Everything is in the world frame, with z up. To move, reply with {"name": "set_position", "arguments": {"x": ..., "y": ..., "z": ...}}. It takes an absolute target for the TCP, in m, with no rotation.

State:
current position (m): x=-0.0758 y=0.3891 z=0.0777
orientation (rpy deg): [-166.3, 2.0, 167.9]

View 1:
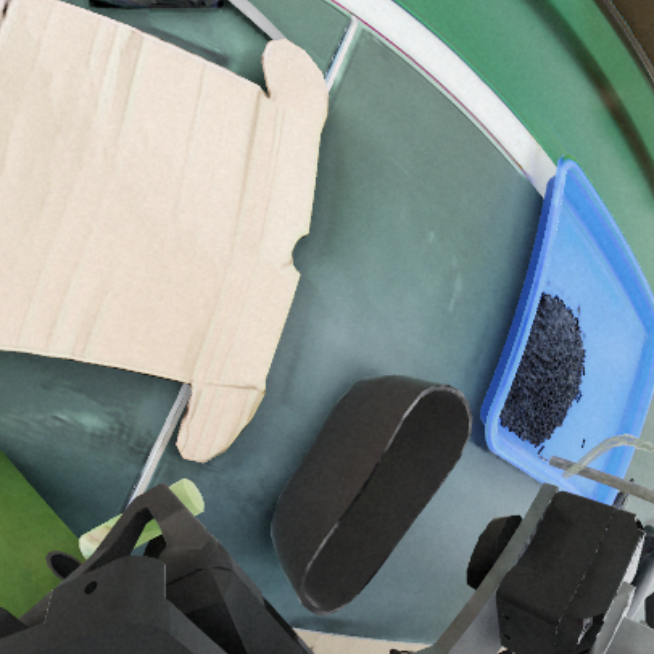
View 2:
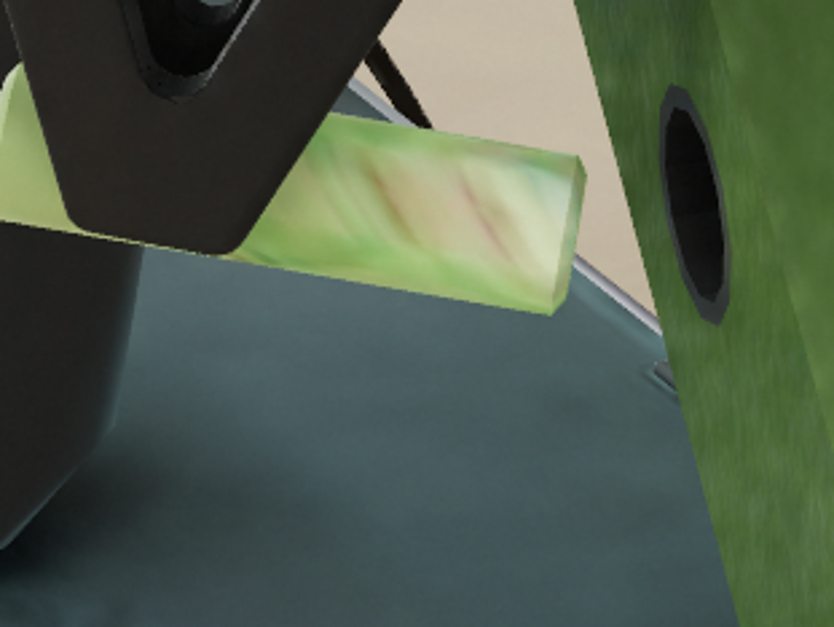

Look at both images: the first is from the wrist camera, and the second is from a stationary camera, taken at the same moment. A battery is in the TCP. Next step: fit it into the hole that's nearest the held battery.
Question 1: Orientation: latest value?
[-166.3, 2.0, 167.9]
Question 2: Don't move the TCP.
{"name": "set_position", "arguments": {"x": -0.0758, "y": 0.3891, "z": 0.0777}}
